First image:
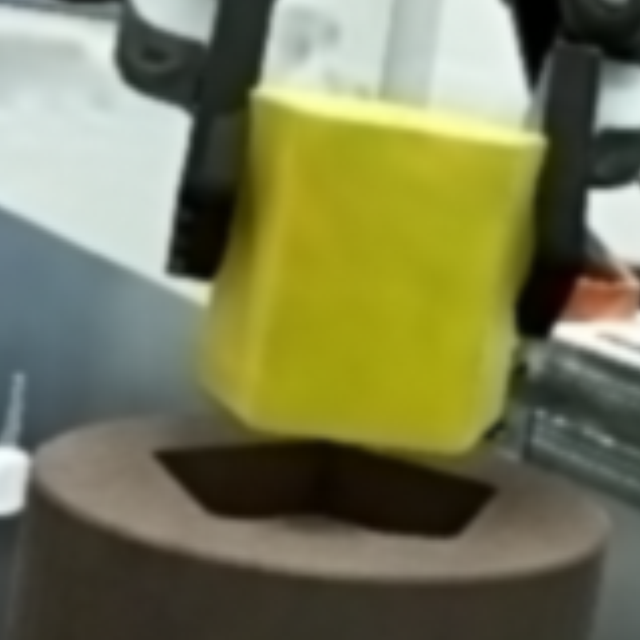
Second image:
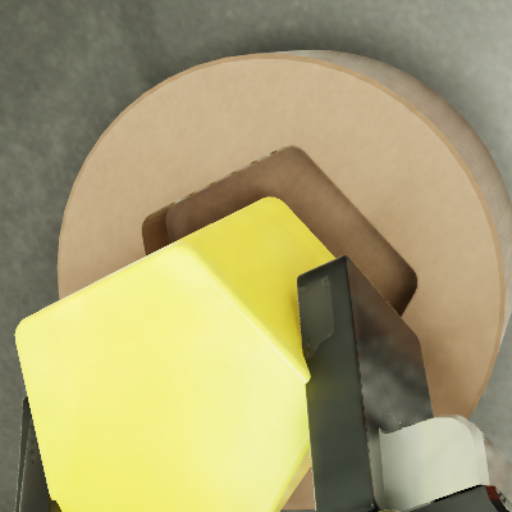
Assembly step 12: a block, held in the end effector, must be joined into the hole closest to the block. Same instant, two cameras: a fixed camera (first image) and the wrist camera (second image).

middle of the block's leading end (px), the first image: [352, 411]
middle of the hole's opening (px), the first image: [330, 484]
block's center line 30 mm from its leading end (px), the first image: [390, 187]
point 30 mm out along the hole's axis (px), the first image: [365, 258]
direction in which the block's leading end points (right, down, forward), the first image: [-0.18, 0.98, 0.09]
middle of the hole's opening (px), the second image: [270, 295]
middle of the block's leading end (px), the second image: [255, 332]
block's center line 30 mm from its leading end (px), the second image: [188, 391]
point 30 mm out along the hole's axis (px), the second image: [211, 342]
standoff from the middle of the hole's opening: 0.91 cm
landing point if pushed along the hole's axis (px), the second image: [271, 318]
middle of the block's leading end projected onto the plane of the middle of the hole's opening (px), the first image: [342, 478]

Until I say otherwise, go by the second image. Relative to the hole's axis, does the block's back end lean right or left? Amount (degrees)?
left, 1 deg

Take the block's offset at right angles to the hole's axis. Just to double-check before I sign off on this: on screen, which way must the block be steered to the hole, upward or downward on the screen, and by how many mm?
Upward, 3.9 mm

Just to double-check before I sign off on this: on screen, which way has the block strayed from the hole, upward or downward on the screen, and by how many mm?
Downward, 3.9 mm

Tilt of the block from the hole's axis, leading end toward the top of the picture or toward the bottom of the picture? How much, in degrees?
up, 1 deg

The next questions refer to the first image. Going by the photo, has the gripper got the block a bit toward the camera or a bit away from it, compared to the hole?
A bit away from the camera, 3.6 mm.

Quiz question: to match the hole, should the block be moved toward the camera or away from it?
Toward it
